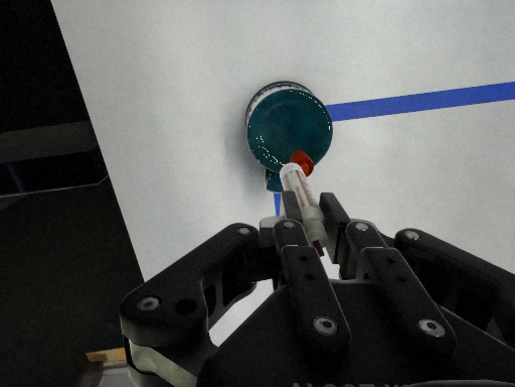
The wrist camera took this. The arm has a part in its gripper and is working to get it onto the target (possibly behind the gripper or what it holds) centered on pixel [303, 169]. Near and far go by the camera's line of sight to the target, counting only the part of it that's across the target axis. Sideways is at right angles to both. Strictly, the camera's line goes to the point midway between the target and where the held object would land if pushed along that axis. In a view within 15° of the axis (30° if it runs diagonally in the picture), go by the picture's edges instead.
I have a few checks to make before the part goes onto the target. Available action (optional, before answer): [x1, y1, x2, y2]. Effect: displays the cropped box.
[240, 110, 350, 220]
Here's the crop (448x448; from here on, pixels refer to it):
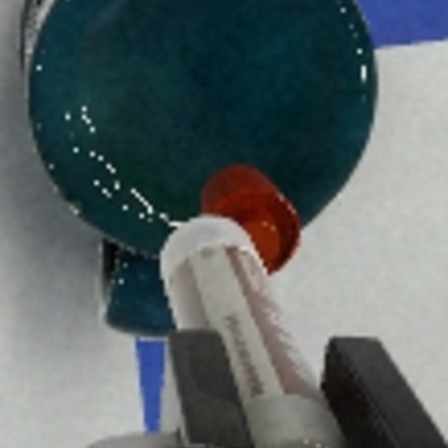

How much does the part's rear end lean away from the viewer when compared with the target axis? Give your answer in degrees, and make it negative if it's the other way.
-1

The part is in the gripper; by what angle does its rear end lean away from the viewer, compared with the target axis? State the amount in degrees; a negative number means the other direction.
-1

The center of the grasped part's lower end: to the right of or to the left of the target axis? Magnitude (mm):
10 mm left

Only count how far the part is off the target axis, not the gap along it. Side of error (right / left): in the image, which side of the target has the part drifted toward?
Left
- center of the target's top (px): (256, 243)
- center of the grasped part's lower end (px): (207, 260)
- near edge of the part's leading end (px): (191, 218)
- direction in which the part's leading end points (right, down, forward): [-0.01, -0.37, 0.93]
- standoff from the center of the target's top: 0 mm
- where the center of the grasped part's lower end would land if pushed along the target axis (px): (207, 260)
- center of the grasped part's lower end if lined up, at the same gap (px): (256, 244)
